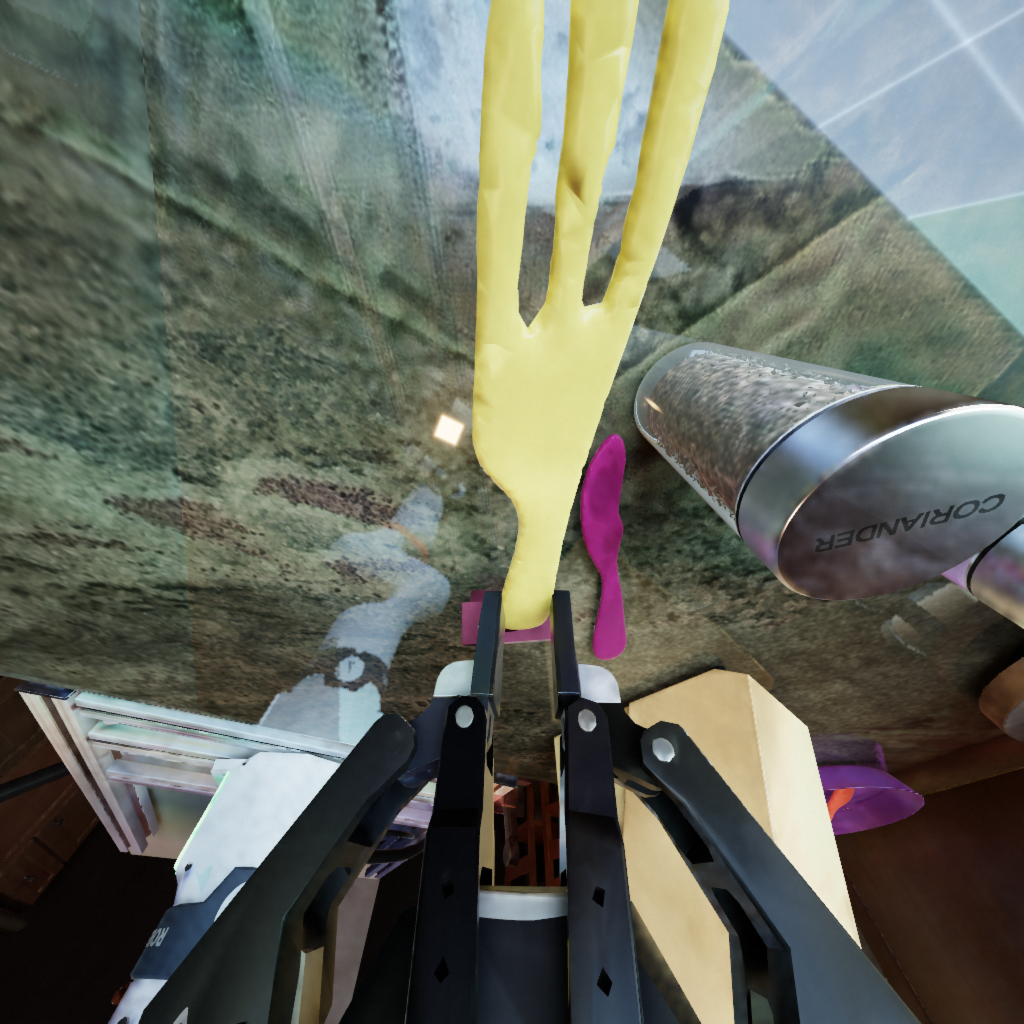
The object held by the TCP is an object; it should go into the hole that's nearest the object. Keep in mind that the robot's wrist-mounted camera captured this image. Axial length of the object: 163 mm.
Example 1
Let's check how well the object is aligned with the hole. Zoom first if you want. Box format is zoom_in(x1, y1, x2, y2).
zoom_in(460, 550, 590, 680)
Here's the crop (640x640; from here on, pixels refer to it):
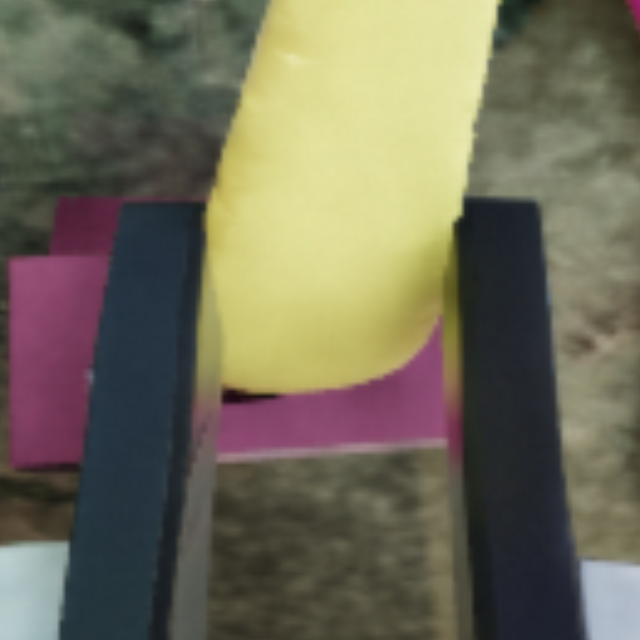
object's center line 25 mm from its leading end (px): (310, 289)
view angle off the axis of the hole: 4°
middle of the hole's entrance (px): (209, 372)
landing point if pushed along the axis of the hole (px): (298, 382)
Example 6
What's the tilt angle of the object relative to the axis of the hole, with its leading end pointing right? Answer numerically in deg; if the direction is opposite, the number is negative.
0
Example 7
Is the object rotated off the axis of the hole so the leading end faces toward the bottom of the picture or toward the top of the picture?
down
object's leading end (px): (299, 380)
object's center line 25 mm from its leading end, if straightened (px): (314, 359)
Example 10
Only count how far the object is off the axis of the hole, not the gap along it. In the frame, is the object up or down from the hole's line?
It's down from the line in the frame.
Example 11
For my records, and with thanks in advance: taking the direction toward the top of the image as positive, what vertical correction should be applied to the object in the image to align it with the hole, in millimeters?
+1 mm
